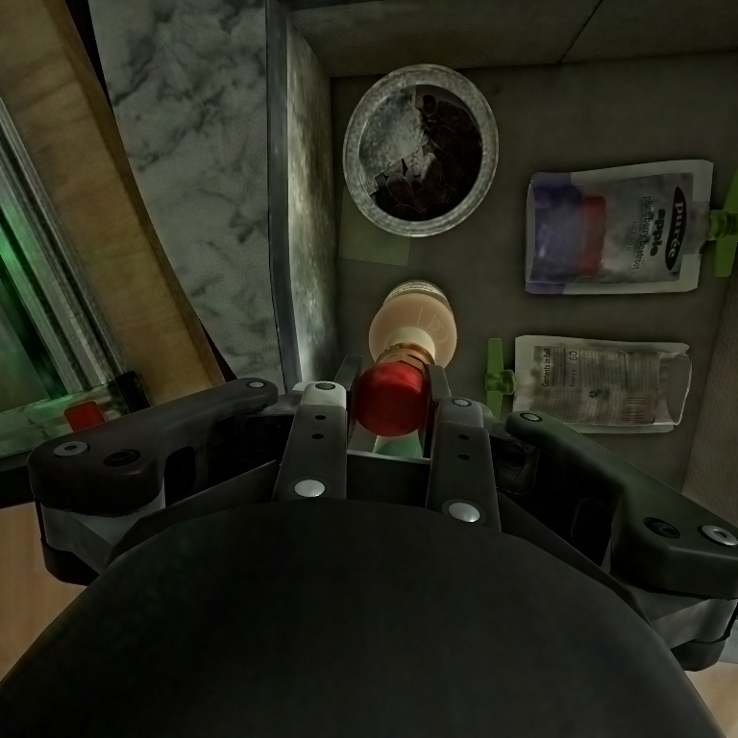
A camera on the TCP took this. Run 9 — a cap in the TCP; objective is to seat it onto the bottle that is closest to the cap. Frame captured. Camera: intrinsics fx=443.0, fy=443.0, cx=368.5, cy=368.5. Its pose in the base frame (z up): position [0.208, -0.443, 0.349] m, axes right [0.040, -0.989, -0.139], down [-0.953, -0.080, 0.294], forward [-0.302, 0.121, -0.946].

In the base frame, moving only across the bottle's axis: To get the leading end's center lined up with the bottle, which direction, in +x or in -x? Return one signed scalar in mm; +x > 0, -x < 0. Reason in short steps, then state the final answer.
Move right ≈ 2.6 mm, along [-0.17, -0.99, 0.00]
Move away from the camera ≈ 0.0 mm, along [-0.99, 0.17, 0.00]
x: 2.6 × -0.17 + 0.0 × -0.99 = -0.4 mm
=> -0.4

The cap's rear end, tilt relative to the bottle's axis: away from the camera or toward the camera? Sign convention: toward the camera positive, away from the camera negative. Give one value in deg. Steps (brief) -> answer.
Leading end at (391, 390)
10 mm back along its center line: (388, 406)
If it were straight, that would be at (388, 400)
The difference has a component of 6.2 px away from the camera
At about 2.7 px/mm, that's 6.2 / 2.7 = 2.3 mm
Its rear end leans asin(2.3 / 10) = 13° that way, so its leading end points toward the camera
=> -13

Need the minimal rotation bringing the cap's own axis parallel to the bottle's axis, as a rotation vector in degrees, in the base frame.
[-1, 14, 0]

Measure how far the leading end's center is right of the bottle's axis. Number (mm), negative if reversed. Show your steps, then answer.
Leading end at (391, 390), bottle at (399, 387)
Gap along the axis ≈ 4.9 mm
Pushed straight on, it lands at (392, 385)
Its miss has a component of 7.0 px left
Scale that way ≈ 2.68 px/mm
Offset = 7.0 / 2.68 = 2.6 mm
=> -2.6

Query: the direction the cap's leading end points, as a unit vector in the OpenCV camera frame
[0.13, -0.51, 0.85]

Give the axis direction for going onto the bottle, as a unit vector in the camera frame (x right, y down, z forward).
[0.14, -0.29, 0.95]
